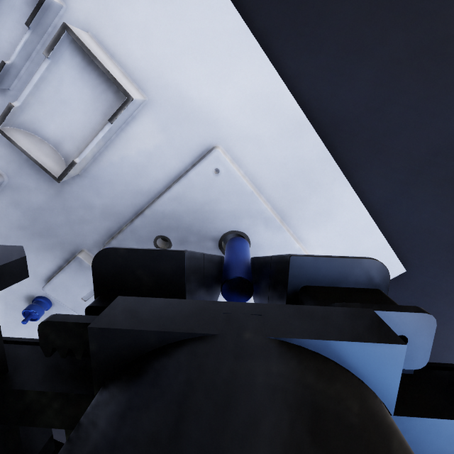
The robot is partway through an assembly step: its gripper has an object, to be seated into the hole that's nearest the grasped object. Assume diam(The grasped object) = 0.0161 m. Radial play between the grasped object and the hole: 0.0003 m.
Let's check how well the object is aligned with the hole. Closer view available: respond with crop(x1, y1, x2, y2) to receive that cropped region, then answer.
crop(190, 190, 300, 300)
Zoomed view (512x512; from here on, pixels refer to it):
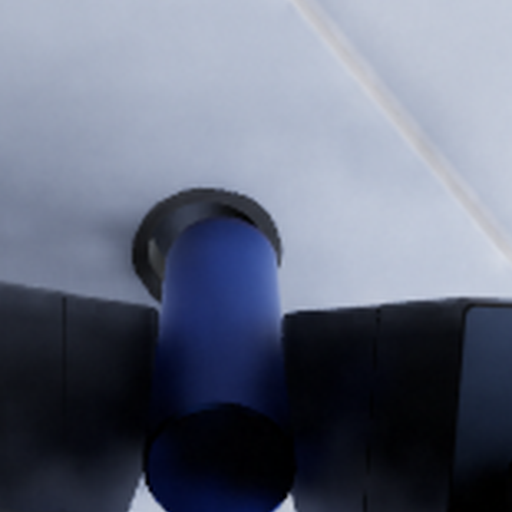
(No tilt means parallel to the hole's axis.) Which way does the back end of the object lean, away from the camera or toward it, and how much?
Toward the camera, 6 degrees.
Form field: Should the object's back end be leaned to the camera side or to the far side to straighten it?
The back end should be leaned 6° to the far side.
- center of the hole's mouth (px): (207, 253)
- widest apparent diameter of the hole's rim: 117 px
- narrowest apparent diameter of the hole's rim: 100 px
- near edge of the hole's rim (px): (206, 201)
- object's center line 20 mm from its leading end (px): (220, 333)
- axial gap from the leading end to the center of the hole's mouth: 2.6 mm
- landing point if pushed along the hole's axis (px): (221, 256)
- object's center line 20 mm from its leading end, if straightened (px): (223, 348)
